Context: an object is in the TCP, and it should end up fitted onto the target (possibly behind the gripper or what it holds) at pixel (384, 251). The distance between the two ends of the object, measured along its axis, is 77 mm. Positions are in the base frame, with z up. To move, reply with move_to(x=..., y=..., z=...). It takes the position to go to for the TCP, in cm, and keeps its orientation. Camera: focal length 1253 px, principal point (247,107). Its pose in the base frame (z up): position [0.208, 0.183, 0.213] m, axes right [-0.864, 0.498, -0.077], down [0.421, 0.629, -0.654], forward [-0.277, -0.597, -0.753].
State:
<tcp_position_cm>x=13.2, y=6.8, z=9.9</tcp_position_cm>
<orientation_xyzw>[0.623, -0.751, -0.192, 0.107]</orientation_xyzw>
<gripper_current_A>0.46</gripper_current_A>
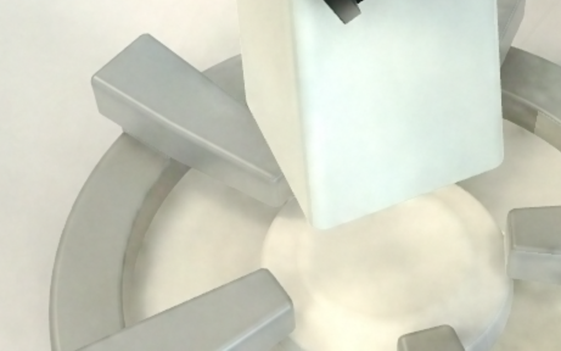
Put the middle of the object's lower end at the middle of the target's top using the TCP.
move_to(x=12.9, y=6.8, z=6.0)
